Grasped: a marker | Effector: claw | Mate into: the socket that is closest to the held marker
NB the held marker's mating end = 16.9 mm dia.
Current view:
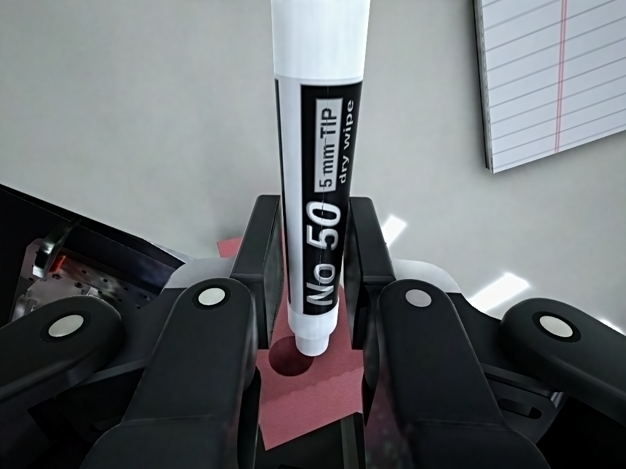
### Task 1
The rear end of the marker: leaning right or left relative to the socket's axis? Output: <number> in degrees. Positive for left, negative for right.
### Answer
-1

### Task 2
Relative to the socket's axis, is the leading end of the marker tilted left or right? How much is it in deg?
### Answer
Left, 1°

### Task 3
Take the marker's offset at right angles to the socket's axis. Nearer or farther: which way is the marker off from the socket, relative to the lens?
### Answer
Nearer

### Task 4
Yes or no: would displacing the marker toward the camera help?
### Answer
No

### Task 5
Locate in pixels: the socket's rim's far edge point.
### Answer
(291, 336)

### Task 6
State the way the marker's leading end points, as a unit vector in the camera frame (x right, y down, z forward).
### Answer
[-0.02, 0.82, 0.57]

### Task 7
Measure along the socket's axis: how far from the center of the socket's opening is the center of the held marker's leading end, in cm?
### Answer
1.15 cm

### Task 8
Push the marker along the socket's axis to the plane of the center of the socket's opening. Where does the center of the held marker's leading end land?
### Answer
(311, 360)

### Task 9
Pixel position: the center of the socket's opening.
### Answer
(291, 355)

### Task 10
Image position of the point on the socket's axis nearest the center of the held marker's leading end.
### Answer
(290, 336)
